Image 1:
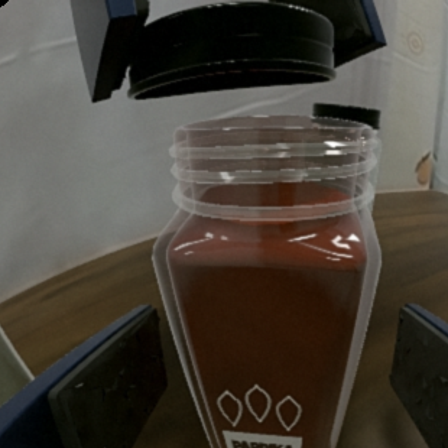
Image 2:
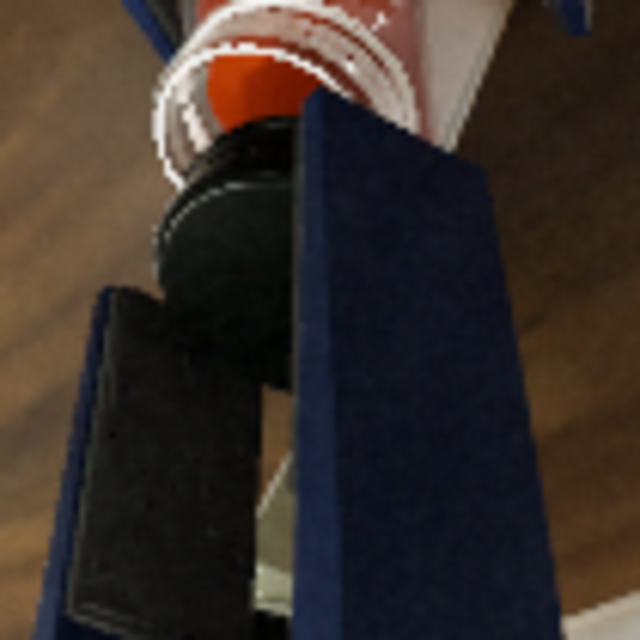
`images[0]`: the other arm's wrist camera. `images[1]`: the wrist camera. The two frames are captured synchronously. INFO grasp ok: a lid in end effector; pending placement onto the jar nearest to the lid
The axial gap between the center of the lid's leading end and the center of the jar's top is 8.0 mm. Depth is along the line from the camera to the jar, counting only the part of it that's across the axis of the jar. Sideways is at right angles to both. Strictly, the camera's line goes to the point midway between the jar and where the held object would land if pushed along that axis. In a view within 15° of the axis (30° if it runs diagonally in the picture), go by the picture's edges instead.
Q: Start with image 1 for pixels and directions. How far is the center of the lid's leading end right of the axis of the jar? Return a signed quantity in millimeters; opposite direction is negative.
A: -7.9

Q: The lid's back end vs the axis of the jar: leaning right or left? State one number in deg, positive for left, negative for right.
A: +2

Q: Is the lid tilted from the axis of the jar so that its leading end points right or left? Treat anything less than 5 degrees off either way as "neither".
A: neither

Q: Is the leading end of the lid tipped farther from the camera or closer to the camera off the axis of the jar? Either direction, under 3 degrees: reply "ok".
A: ok

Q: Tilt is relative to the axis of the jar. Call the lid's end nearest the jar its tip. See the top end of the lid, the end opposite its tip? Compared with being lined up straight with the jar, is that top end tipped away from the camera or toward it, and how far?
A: Away from the camera, 2 degrees.

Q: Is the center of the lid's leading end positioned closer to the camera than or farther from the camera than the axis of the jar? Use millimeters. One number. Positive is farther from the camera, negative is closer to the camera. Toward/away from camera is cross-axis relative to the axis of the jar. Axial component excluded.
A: +10.5

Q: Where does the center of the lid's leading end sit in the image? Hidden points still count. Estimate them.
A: x=231, y=83

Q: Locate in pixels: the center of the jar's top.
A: x=274, y=119

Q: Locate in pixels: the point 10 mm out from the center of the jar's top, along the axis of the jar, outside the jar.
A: x=275, y=68

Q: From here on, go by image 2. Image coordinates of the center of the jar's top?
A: x=264, y=151

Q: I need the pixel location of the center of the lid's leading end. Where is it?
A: x=319, y=237

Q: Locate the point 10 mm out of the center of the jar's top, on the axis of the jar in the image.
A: x=239, y=188

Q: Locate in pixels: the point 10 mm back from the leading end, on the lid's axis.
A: x=298, y=282

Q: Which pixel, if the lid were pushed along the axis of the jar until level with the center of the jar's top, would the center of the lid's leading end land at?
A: x=336, y=206

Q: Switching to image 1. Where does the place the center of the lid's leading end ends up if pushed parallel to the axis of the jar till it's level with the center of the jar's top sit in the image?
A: x=232, y=118

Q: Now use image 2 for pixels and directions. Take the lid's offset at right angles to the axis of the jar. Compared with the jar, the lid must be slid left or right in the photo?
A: Left

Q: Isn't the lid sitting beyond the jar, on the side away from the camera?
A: Yes
